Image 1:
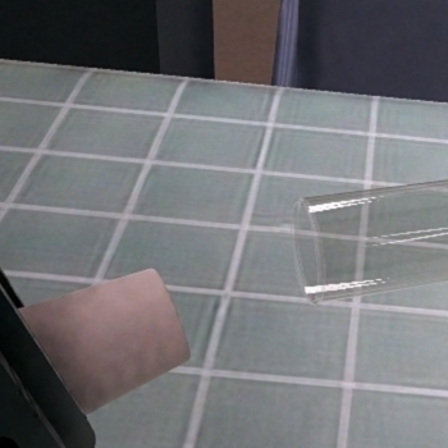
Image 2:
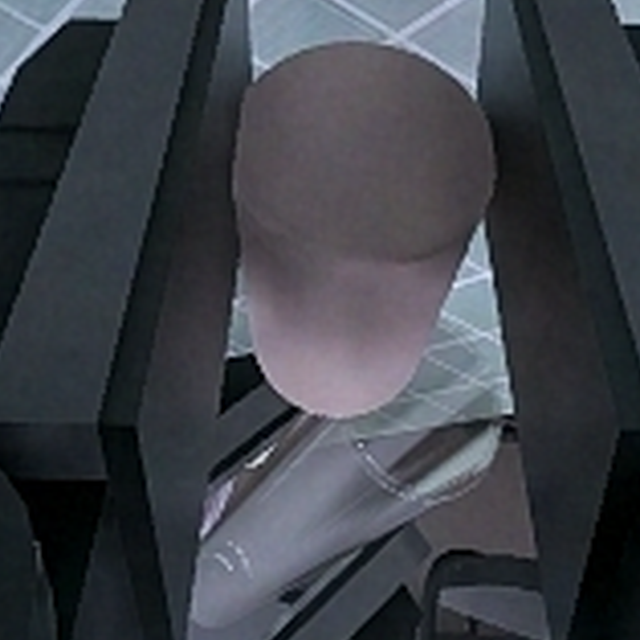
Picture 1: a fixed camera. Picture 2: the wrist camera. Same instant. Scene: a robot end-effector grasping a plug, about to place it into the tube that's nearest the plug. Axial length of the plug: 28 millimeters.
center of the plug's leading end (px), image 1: (172, 313)
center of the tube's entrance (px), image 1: (303, 251)
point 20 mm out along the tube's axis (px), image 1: (190, 268)
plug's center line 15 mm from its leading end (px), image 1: (76, 352)
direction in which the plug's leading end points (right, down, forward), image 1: [0.87, -0.35, 0.35]
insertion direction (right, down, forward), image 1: [0.94, -0.12, 0.31]
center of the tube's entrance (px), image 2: (422, 399)
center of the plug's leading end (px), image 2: (337, 330)
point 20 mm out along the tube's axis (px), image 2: (480, 348)
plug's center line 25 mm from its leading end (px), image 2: (360, 159)
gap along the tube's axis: 25.1 mm
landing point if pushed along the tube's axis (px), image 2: (288, 399)
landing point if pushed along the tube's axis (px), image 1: (328, 288)

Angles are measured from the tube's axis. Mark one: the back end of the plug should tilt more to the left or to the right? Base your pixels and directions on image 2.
right

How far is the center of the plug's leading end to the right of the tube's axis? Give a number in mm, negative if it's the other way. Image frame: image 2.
-15.3

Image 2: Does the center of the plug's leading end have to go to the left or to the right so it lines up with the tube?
right

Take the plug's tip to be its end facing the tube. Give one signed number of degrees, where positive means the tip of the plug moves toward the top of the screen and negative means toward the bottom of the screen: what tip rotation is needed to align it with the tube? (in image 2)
11

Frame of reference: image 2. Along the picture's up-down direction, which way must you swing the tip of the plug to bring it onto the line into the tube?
Upward

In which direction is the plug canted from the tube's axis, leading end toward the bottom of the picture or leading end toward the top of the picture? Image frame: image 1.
up

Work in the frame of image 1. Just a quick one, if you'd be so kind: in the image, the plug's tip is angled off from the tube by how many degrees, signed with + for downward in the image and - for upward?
-14°

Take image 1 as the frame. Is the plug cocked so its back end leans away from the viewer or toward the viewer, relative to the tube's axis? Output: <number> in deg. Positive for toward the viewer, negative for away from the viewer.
2

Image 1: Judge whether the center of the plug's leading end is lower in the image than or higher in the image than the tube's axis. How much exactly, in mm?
lower, 6.8 mm

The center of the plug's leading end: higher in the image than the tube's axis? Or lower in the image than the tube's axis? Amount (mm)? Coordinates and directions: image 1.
lower, 6.8 mm
